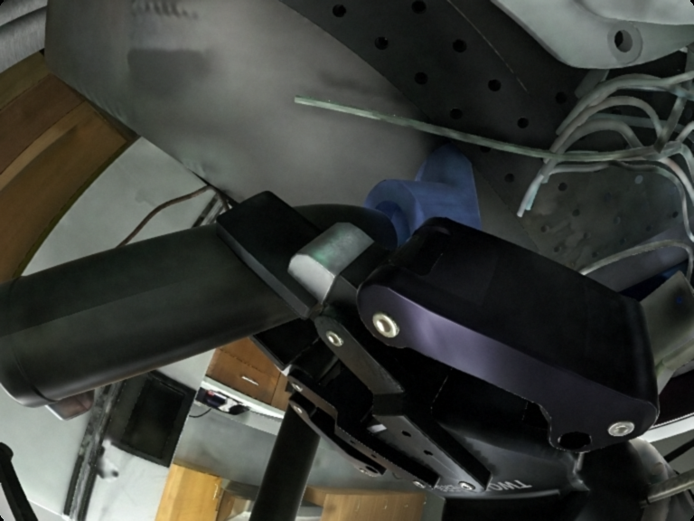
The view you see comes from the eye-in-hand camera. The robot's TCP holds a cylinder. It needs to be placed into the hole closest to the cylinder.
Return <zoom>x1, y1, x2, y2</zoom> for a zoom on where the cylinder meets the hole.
<zoom>120, 40, 500, 420</zoom>
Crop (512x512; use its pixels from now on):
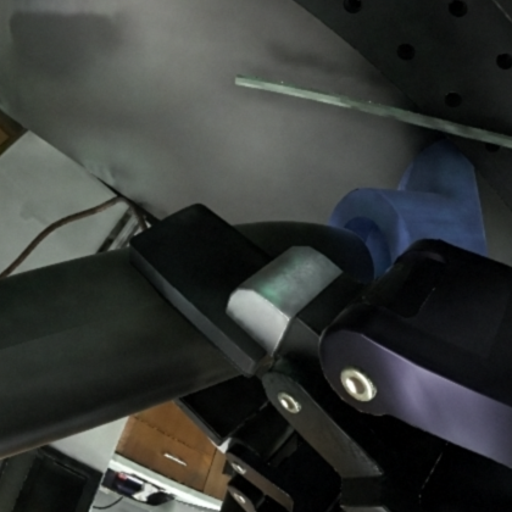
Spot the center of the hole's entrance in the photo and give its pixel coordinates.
[360, 265]
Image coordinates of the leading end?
[350, 266]
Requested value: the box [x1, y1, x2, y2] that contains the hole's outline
[334, 216, 391, 314]
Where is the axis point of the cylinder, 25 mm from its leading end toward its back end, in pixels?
[285, 284]
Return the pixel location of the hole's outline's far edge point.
[334, 267]
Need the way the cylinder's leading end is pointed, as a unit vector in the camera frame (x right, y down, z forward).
[0.80, -0.25, 0.54]
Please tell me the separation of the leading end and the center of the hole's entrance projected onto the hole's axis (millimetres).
3.8 mm
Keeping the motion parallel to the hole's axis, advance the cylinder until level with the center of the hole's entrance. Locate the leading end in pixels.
[359, 265]
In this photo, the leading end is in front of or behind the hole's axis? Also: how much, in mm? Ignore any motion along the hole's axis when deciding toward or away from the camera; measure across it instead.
Behind, 0.4 mm
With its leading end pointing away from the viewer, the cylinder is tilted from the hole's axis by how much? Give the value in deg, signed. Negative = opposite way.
8
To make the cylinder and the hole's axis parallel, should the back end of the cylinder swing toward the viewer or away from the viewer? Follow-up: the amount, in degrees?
Away, 8°
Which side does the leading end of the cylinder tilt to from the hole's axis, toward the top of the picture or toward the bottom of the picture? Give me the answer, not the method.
Up
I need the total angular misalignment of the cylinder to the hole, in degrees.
12°
